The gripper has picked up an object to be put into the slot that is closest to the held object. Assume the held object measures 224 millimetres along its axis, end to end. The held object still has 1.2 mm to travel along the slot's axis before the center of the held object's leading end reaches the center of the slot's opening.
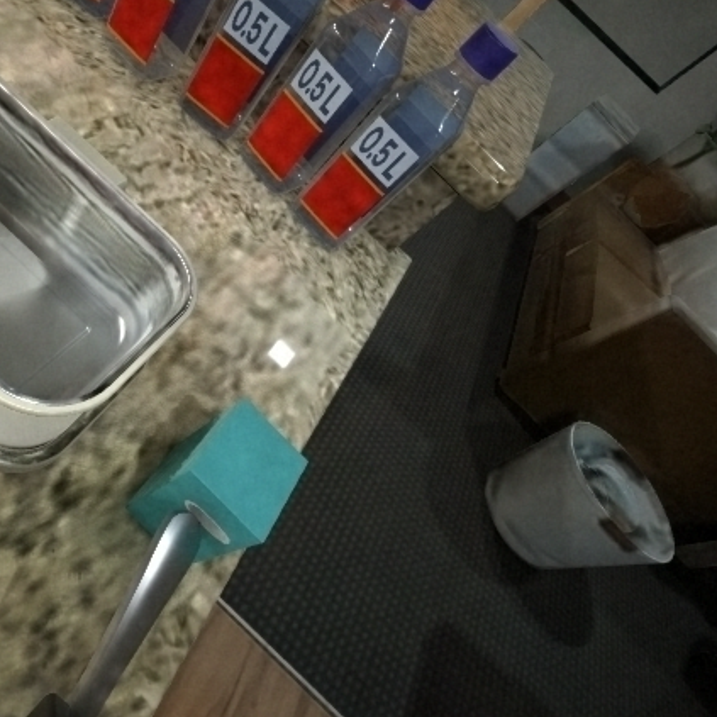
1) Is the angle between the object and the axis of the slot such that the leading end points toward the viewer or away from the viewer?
away

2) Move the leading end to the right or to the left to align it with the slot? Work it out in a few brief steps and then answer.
Leading end at (192, 514), slot at (206, 522)
Gap along the axis ≈ 1.2 mm
Pushed straight in, it lands at (193, 512)
Its miss has a component of 16.1 px to the left
Scale that way ≈ 2.43 px/mm
Offset = 16.1 / 2.43 = 6.6 mm
Answer: right

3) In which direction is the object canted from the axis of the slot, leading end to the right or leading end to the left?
left

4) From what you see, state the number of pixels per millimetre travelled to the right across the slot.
2.4

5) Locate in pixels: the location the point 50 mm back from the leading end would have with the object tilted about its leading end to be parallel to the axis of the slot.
(119, 619)

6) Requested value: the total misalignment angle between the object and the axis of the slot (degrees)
14 deg
